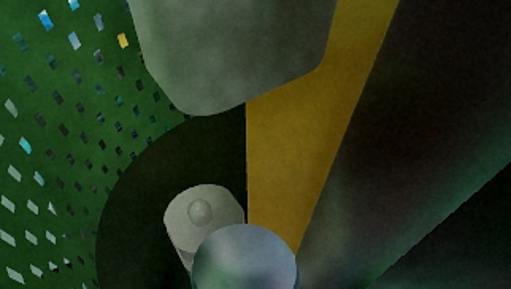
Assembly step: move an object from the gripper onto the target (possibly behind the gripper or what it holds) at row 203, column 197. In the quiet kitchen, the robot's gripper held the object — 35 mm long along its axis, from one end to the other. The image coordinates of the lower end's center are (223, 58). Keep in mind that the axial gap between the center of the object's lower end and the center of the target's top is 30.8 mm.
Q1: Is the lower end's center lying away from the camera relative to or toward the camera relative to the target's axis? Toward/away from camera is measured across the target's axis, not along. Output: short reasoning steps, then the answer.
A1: Lower end at (223, 58), target at (197, 203)
Gap along the axis ≈ 30.8 mm
Pushed straight on, it lands at (236, 192)
Its miss has a component of 3.5 px away from the camera
Scale that way ≈ 3.34 px/mm
Offset = 3.5 / 3.34 = 1.0 mm
So: Away
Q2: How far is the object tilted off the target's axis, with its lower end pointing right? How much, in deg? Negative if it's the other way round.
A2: -2
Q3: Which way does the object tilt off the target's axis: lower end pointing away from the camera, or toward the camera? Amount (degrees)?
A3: 0°
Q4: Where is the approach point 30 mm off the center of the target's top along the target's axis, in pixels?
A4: (163, 88)
